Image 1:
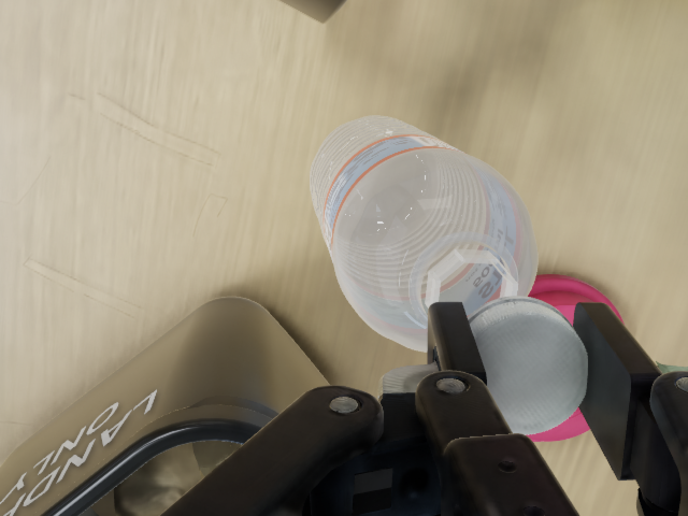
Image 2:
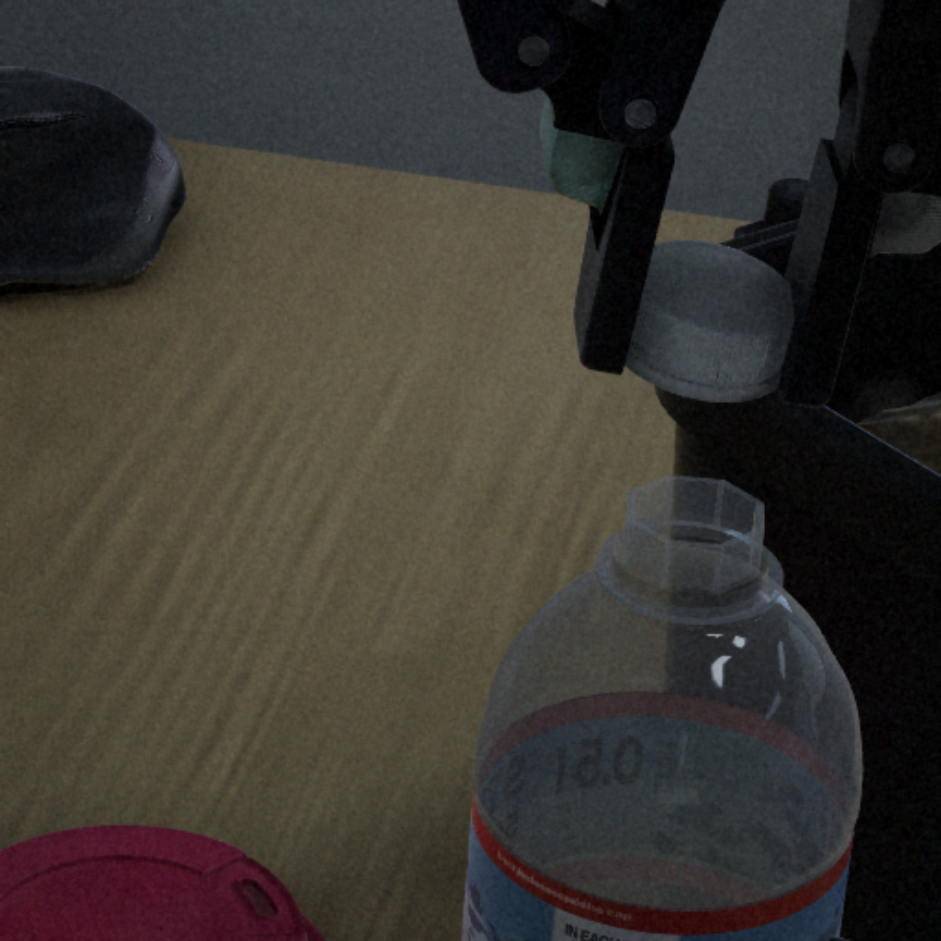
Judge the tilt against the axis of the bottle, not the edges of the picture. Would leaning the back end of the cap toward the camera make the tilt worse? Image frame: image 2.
Yes
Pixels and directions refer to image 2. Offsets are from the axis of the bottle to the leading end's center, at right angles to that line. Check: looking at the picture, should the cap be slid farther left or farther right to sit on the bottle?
Farther right
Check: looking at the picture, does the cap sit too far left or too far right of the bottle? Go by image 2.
Too far left
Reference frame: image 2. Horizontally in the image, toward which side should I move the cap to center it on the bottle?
The right.
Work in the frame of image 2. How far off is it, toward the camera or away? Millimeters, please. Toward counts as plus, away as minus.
-5 mm
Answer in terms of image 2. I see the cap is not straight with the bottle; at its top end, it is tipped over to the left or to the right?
It is tipped to the right.
